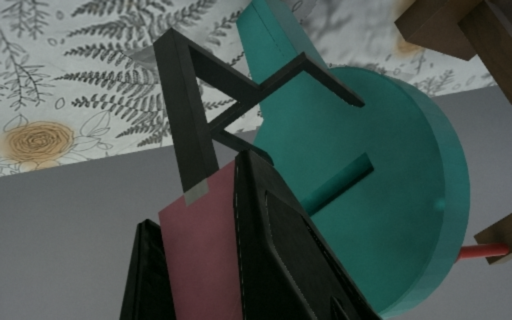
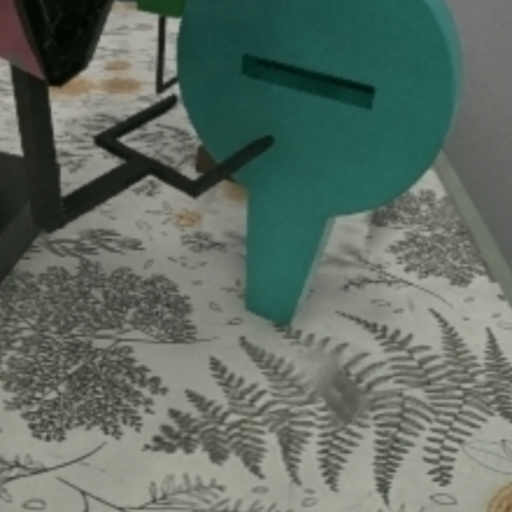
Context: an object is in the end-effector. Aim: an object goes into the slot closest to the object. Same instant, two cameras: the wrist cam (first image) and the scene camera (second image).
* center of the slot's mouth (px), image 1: [326, 193]
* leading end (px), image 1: [314, 134]
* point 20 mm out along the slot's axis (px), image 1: [293, 191]
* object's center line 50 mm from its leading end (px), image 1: [229, 81]
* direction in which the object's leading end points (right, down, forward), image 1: [0.62, 0.31, 0.73]
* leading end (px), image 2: [221, 118]
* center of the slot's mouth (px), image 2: [305, 81]
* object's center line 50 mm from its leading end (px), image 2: [115, 181]
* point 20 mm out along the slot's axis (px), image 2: [284, 99]
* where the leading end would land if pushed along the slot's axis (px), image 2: [248, 97]
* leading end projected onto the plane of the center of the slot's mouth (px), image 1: [351, 141]

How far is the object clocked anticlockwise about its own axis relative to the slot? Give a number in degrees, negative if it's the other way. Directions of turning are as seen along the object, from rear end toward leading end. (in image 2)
1

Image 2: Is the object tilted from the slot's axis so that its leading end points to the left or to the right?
right

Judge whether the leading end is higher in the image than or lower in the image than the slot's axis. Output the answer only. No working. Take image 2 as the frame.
lower

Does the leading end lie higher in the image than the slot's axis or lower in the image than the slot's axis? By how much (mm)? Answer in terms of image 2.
lower, 11 mm

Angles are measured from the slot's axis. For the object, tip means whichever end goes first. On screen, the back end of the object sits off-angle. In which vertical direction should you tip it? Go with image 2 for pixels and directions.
Up

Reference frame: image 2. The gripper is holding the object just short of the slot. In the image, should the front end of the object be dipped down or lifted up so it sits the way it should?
down
